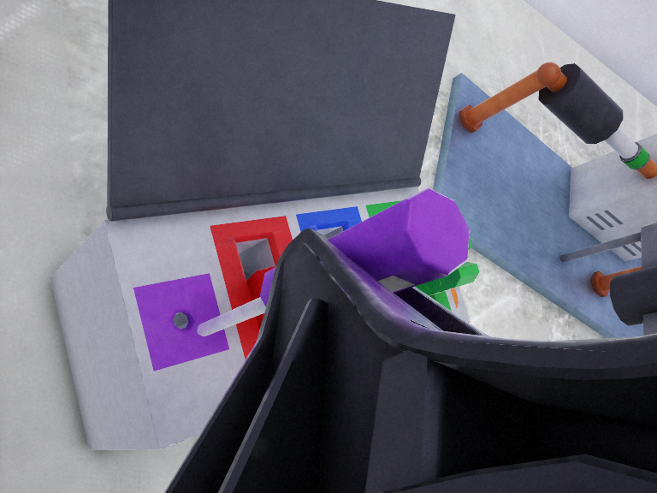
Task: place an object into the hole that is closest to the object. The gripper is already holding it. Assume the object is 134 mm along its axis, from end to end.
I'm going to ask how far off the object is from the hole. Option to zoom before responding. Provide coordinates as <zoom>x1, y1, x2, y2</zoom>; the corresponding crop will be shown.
<zoom>160, 280, 270, 390</zoom>
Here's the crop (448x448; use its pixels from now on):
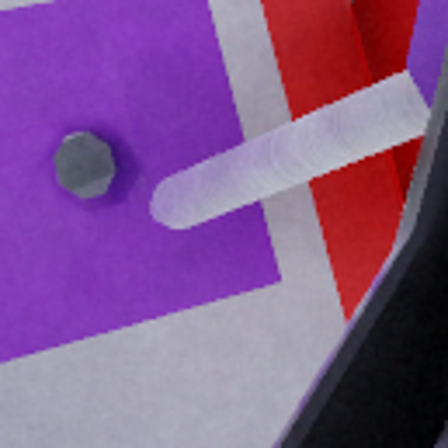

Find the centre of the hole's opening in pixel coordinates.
(93, 161)

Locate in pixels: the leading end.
(162, 208)

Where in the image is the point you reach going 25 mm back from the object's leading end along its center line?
(266, 165)

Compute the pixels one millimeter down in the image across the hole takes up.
9.8

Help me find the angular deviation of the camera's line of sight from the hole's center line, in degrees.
24

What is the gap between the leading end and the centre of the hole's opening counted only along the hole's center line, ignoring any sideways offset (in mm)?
18.6

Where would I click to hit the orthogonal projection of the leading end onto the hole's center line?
(169, 127)

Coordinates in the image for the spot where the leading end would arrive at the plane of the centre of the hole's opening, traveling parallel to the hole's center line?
(86, 238)

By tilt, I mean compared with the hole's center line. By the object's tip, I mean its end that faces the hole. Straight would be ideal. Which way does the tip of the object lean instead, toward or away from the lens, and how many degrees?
Away from the lens, 3°

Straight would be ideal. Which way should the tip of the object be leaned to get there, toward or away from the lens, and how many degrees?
Toward the lens, 3°

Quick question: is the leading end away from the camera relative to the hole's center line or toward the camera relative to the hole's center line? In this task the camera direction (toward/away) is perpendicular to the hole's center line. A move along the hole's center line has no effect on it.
toward

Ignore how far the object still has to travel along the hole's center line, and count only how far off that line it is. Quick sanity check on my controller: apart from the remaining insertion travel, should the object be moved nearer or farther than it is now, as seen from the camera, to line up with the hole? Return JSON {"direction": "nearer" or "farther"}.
{"direction": "farther"}
